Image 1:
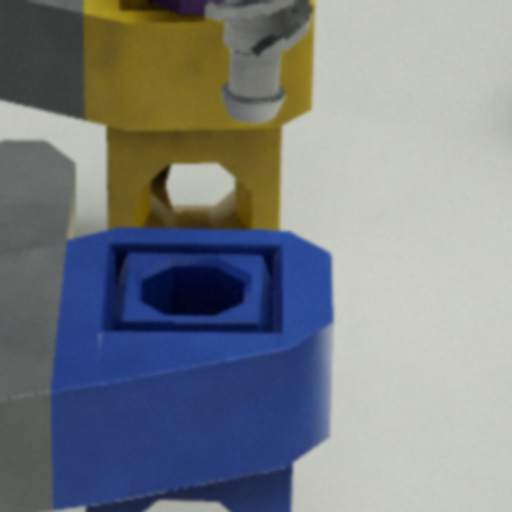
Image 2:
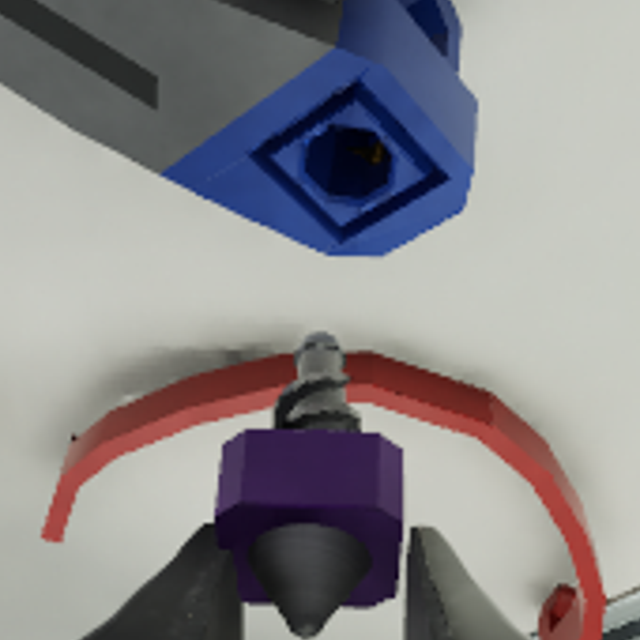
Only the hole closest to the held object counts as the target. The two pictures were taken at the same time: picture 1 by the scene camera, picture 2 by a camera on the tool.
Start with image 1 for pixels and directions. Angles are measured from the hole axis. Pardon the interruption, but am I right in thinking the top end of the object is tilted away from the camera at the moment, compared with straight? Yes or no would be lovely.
Yes
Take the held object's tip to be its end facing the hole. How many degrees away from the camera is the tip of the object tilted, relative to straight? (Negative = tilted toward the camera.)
-3°
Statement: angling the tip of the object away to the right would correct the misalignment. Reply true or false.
true
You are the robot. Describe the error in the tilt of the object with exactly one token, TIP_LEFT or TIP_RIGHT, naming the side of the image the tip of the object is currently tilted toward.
TIP_LEFT
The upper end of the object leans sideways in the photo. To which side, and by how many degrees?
Right, 3°
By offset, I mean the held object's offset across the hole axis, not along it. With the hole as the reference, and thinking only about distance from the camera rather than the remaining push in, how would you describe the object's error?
Closer to the camera than the target
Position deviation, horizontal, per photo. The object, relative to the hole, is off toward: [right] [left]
Right
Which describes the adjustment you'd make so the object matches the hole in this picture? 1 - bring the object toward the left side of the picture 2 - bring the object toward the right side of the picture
1
